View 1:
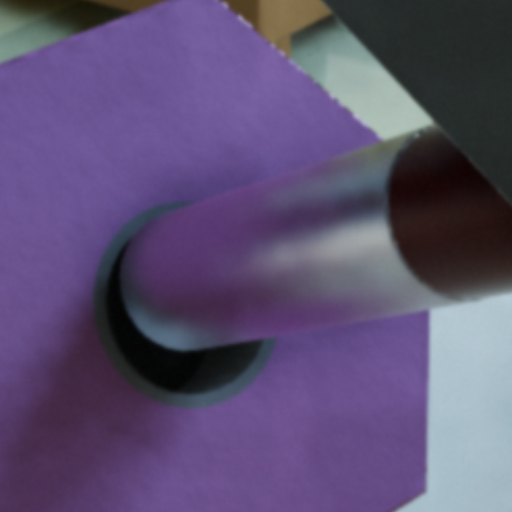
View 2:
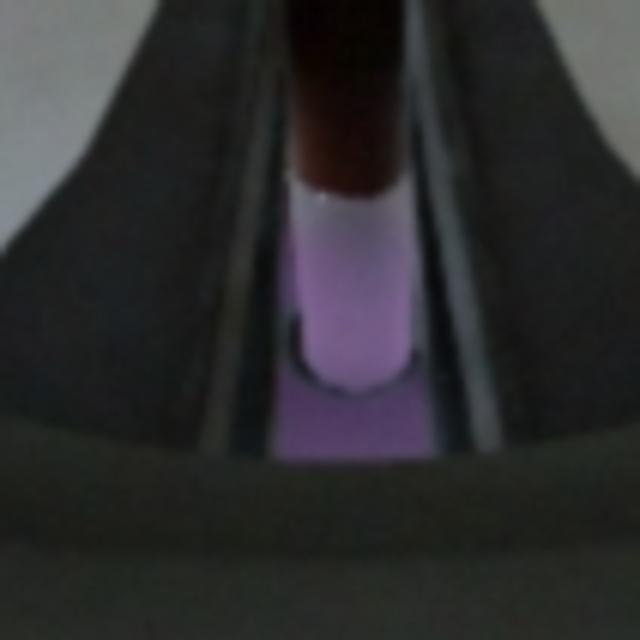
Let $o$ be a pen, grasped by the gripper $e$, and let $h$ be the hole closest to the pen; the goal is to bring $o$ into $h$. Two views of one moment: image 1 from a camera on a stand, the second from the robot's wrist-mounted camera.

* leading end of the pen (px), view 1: [181, 281]
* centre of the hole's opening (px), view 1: [189, 303]
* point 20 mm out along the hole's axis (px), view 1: [308, 272]
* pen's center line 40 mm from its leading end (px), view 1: [451, 213]
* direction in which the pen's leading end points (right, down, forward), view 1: [-0.52, 0.18, 0.84]
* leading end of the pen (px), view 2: [357, 350]
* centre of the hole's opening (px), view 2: [355, 336]
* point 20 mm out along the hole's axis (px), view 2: [350, 253]
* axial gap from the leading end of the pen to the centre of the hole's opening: 0 mm
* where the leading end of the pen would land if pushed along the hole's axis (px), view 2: [357, 351]
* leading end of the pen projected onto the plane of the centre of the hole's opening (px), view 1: [179, 281]
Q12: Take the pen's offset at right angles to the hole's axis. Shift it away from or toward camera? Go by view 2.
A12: Away
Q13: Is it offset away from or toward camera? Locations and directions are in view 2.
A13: Toward
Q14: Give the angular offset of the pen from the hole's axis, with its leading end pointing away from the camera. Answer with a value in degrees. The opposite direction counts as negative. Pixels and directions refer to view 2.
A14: -1
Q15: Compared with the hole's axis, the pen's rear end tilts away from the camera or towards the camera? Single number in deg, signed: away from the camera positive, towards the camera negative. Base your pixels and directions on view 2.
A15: +1
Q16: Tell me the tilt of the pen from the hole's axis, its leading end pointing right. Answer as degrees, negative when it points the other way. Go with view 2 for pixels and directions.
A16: -1
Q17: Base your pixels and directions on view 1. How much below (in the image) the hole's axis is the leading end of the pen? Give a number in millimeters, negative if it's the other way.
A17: -2
